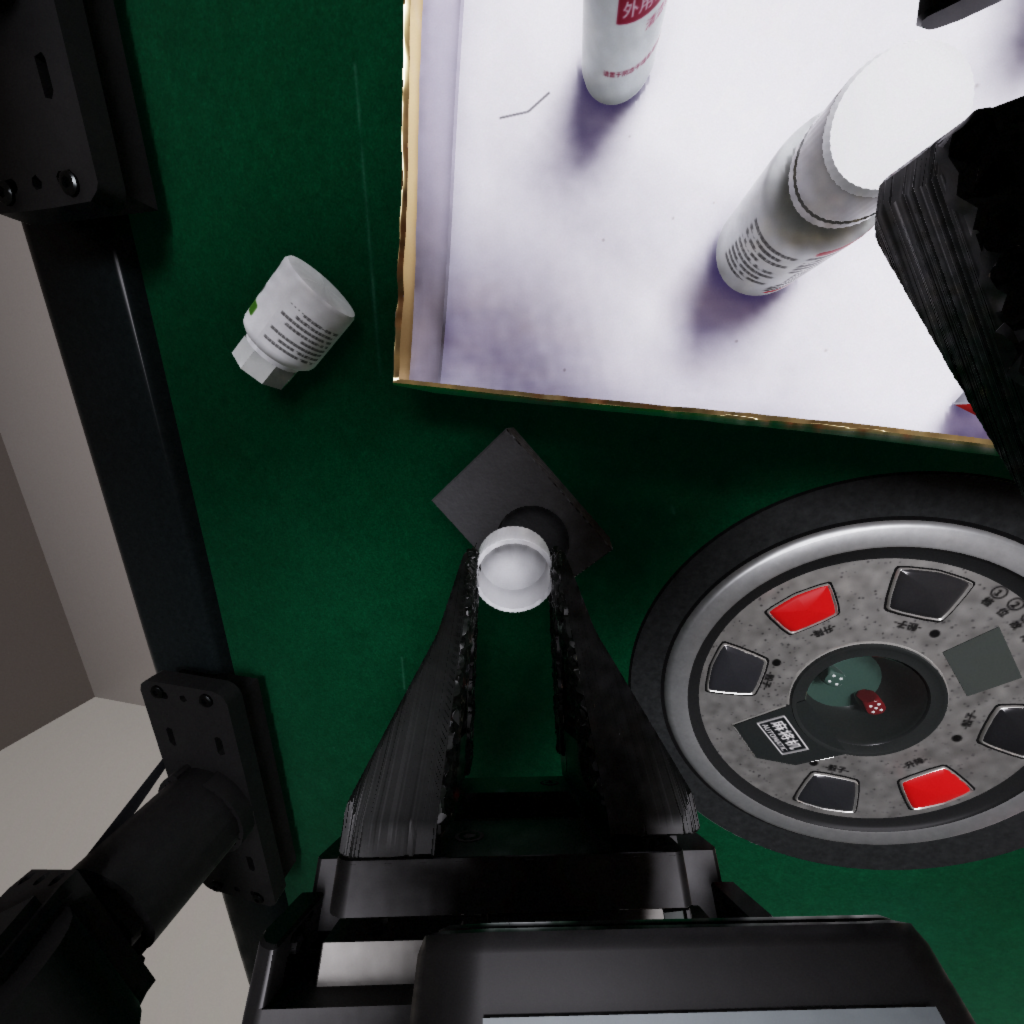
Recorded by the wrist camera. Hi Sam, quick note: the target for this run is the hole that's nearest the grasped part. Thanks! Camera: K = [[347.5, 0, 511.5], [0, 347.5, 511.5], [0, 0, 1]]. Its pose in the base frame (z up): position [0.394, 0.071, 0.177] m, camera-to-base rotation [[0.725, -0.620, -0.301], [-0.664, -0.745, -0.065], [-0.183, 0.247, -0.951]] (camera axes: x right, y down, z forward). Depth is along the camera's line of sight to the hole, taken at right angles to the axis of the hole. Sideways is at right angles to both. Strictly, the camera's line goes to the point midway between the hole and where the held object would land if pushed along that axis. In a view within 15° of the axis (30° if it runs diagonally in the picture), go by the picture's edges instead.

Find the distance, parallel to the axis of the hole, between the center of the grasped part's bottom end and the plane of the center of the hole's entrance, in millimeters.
29.2 mm
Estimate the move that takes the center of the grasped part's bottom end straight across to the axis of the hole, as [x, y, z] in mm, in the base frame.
[1.5, -4.2, 0.0]
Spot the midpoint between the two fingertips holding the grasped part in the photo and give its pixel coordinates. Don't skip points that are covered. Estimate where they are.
(514, 554)
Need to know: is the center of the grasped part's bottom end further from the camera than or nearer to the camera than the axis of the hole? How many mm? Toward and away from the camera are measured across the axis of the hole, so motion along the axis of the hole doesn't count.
0.5 mm nearer
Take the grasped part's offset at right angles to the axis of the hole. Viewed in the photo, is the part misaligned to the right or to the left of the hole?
Left
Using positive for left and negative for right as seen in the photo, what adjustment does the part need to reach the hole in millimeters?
-4.4 mm
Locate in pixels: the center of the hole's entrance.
(532, 541)
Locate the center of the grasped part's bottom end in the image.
(513, 559)
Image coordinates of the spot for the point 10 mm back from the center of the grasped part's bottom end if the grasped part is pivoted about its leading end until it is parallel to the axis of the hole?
(509, 568)
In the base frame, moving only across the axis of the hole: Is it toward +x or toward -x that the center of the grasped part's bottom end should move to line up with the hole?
+x
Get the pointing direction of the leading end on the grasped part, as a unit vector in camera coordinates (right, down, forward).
[0.00, -0.30, 0.95]
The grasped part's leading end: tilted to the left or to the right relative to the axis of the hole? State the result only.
left
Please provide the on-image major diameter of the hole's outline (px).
73
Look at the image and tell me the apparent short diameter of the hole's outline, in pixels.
68
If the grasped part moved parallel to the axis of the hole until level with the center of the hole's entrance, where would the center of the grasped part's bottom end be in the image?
(524, 536)
